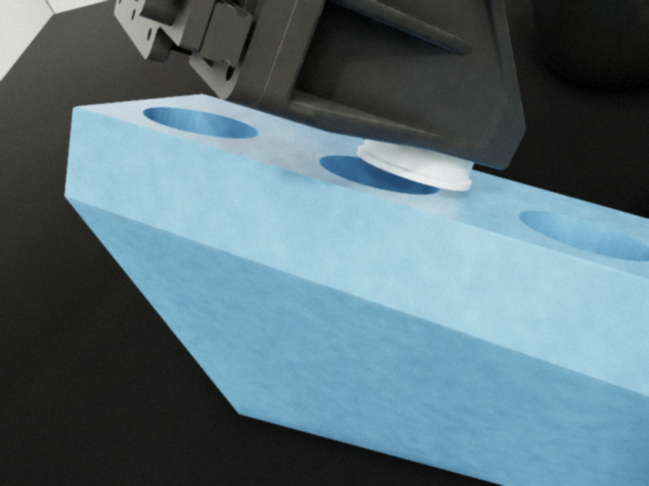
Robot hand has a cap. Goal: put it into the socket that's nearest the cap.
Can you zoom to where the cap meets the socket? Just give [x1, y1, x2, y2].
[260, 60, 550, 350]
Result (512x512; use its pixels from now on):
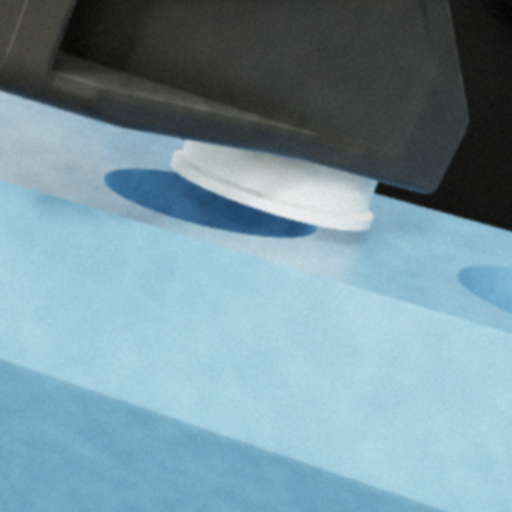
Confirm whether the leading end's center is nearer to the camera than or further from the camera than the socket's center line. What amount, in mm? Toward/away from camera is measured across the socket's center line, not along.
Nearer, 1 mm
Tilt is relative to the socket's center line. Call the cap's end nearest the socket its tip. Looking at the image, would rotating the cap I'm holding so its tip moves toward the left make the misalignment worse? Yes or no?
Yes
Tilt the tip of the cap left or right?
Right
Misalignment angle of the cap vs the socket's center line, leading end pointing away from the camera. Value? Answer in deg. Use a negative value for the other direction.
-2
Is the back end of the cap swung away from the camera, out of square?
Yes
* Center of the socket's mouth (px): (210, 201)
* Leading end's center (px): (269, 193)
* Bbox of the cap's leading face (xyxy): [170, 159, 369, 231]
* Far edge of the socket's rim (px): (218, 180)
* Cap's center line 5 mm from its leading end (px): (280, 162)
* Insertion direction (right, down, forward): [-0.21, 0.92, 0.32]
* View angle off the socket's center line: 78°
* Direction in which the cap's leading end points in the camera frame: [-0.28, 0.91, 0.30]
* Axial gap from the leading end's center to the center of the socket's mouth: 4 mm
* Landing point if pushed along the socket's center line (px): (263, 216)
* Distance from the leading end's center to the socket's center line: 9 mm
